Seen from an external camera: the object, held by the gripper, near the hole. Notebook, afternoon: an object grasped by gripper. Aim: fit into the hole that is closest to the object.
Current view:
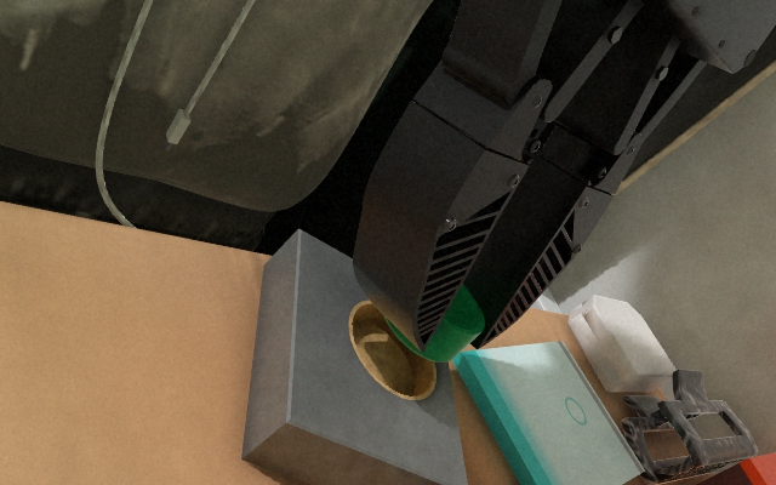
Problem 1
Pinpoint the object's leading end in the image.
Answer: [416, 326]
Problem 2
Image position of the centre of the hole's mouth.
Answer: [394, 348]
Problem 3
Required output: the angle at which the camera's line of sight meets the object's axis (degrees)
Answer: 62 deg
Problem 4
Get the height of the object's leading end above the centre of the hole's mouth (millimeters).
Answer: 4.7 mm
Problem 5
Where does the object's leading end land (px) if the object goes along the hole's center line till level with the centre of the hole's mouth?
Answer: [407, 334]
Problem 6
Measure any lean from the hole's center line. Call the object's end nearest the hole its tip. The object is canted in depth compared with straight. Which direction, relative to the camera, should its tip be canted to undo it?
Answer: Away from the camera
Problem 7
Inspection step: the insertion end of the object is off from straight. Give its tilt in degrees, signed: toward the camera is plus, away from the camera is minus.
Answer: 3°
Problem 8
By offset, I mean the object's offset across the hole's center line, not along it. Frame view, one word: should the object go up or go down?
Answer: down
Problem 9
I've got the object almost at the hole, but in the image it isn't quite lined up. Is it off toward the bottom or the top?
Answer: top
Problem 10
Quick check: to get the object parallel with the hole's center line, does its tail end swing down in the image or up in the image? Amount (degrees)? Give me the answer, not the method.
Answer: down, 6 deg
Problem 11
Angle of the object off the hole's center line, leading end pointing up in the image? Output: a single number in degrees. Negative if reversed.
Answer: -6
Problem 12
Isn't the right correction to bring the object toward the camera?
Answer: Yes
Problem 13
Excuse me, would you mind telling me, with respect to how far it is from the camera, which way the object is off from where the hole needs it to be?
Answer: Too far from the camera
